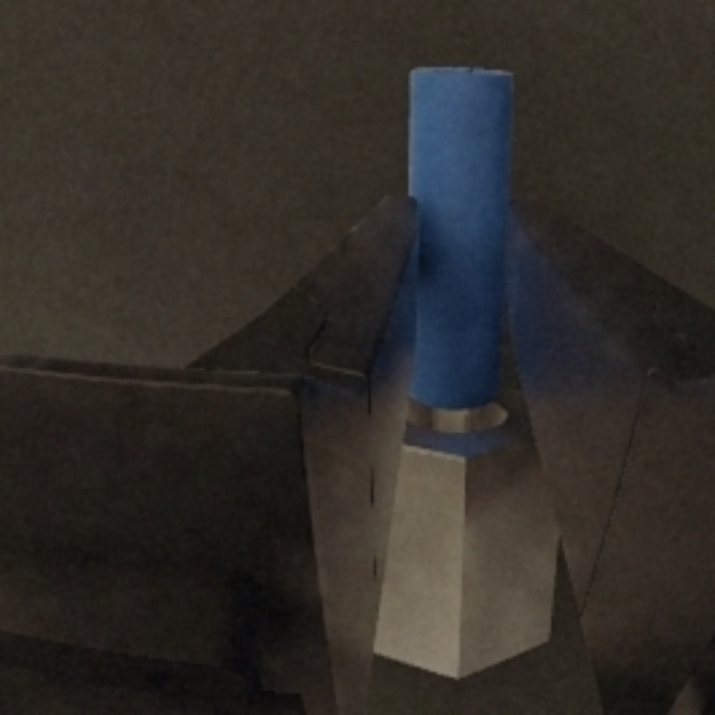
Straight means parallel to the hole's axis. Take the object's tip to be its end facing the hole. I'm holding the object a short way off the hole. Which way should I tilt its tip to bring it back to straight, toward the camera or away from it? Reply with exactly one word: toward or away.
toward

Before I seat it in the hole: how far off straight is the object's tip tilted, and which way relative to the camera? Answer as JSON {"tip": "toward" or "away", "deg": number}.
{"tip": "away", "deg": 9}
